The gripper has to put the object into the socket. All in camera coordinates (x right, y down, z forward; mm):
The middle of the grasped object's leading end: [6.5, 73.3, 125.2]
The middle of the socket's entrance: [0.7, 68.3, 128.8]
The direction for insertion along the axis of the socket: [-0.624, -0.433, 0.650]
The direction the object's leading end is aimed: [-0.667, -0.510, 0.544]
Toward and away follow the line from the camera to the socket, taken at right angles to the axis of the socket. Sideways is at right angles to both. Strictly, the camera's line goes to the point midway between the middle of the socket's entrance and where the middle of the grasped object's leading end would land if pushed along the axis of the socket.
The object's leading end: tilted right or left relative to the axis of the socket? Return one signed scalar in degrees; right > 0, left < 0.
-1
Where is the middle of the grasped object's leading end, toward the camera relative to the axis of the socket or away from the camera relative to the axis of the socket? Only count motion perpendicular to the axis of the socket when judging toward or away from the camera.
Away
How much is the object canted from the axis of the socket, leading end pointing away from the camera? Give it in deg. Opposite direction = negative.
-8
